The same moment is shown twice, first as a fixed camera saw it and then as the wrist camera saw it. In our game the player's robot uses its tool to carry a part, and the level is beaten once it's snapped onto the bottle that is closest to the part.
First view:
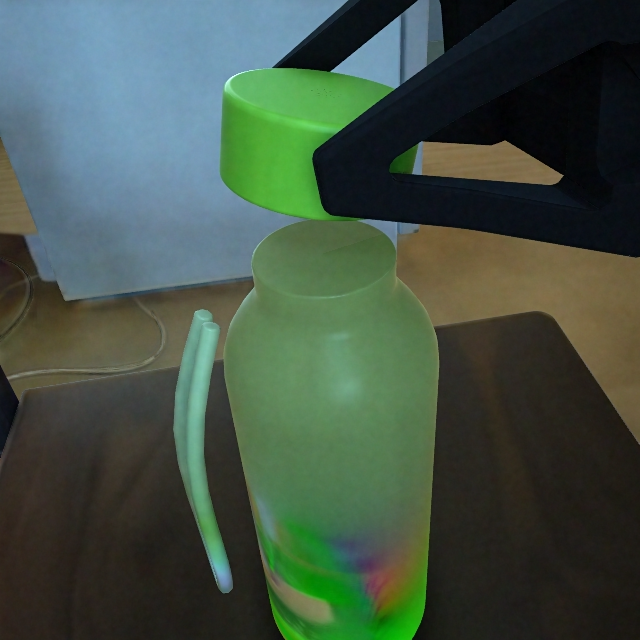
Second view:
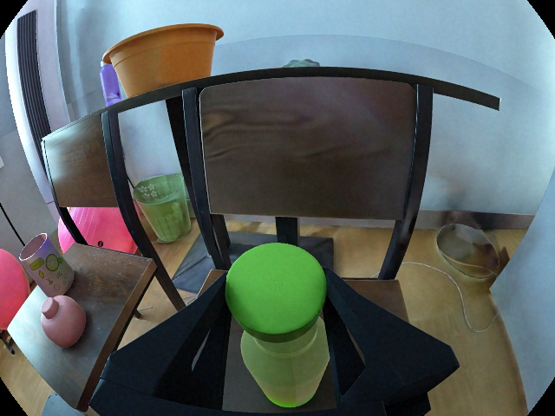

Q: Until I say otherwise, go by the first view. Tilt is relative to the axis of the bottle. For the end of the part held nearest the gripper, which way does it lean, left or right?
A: right
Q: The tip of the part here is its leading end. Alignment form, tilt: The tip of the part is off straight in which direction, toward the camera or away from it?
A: The tip is off straight by 4° toward the camera.
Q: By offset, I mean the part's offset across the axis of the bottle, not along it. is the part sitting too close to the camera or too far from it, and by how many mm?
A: too close to the camera, 3.0 mm
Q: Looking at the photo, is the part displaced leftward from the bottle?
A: Yes
